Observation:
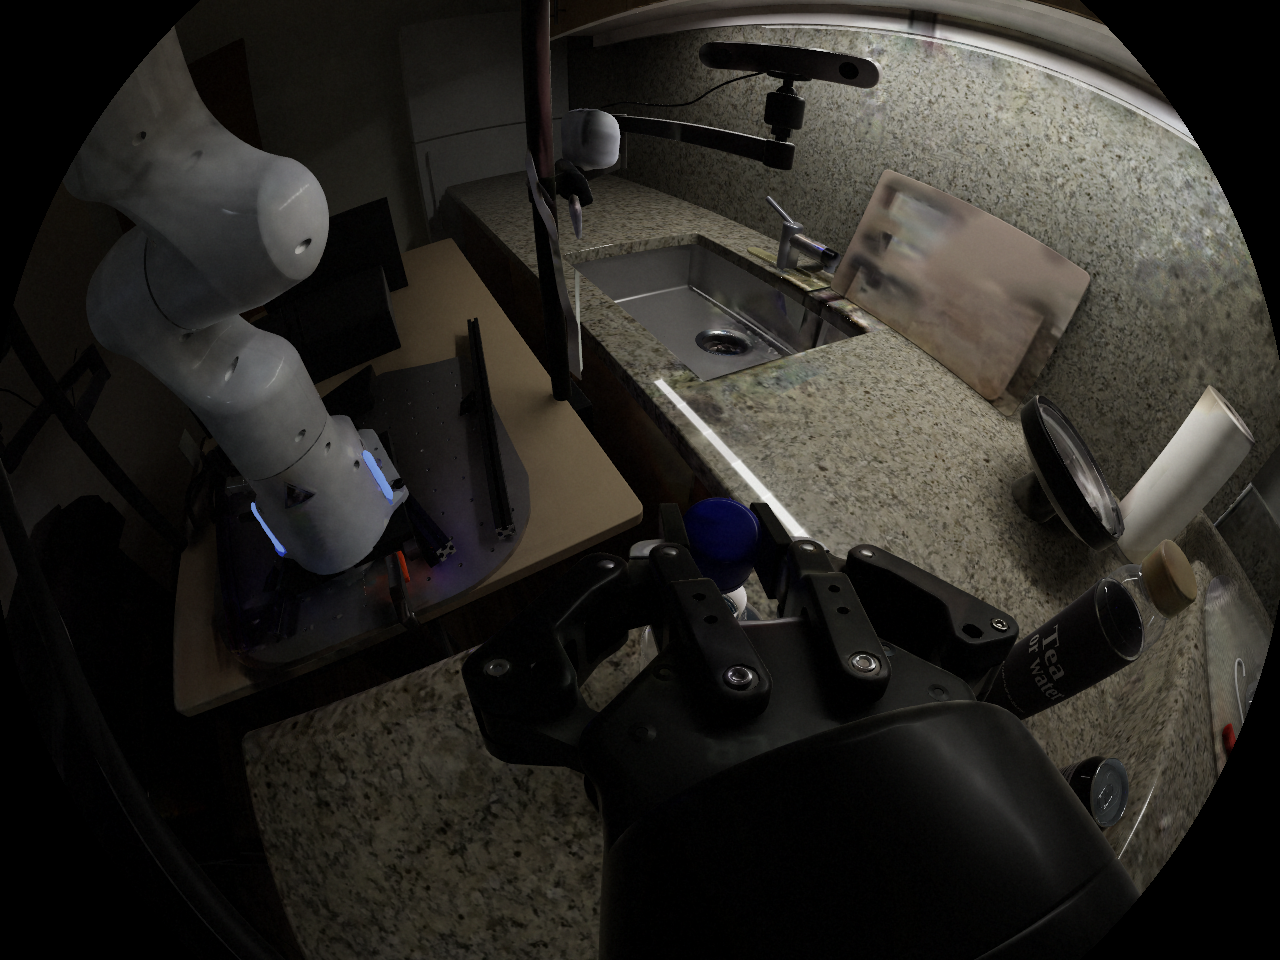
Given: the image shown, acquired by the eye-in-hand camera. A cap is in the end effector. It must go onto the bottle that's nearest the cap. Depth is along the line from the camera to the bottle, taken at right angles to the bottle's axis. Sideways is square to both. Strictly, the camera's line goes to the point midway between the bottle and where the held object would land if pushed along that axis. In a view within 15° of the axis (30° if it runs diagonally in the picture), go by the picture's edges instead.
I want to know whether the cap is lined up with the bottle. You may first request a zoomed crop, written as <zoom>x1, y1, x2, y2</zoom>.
<zoom>620, 490, 780, 650</zoom>
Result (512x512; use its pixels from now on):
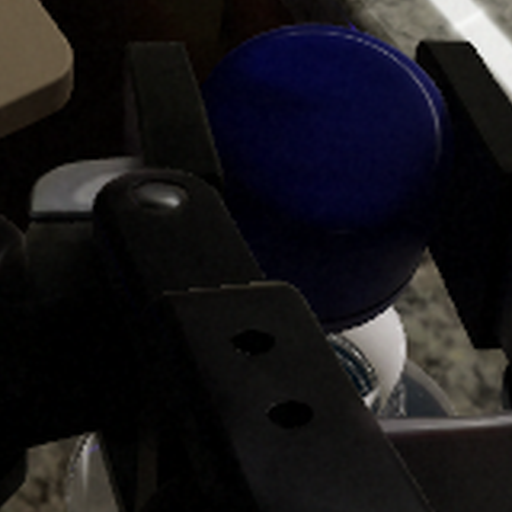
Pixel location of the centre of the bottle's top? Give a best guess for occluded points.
(319, 341)
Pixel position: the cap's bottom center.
(300, 225)
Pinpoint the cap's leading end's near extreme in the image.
(264, 331)
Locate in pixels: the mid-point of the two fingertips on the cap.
(293, 117)
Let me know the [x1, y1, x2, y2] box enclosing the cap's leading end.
[176, 121, 422, 338]
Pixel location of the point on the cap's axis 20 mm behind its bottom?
(323, 136)
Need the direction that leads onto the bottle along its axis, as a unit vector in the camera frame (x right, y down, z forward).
[-0.01, 0.66, 0.76]
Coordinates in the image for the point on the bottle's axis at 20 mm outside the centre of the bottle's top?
(344, 274)
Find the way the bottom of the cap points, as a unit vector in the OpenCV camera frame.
[0.01, 0.64, 0.77]
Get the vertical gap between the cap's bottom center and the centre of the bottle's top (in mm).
33.5 mm
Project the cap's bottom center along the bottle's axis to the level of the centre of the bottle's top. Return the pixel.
(265, 344)
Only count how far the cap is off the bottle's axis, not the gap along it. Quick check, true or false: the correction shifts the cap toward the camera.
False
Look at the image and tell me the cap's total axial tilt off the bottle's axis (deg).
2°
